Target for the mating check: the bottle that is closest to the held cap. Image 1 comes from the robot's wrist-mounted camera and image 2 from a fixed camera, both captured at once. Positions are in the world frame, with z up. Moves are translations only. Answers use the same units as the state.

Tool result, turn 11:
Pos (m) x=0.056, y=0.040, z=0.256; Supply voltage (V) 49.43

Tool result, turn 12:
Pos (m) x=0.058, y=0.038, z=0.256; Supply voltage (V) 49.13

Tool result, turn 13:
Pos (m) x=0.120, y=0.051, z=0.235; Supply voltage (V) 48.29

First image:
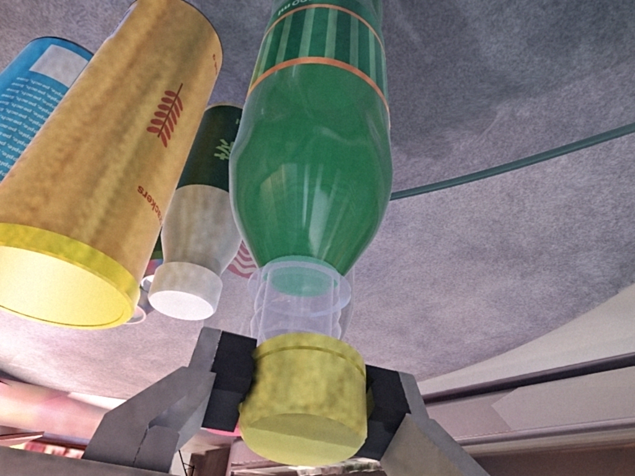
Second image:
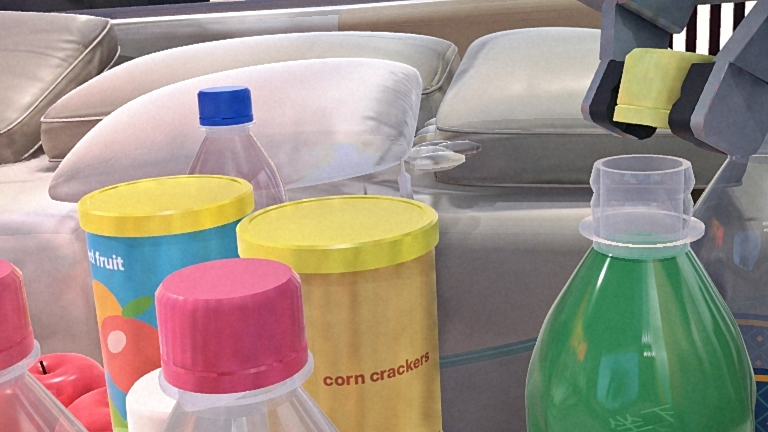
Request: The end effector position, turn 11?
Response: x=0.056, y=0.040, z=0.256

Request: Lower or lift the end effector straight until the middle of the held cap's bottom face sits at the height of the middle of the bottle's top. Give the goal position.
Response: x=0.120, y=0.051, z=0.226
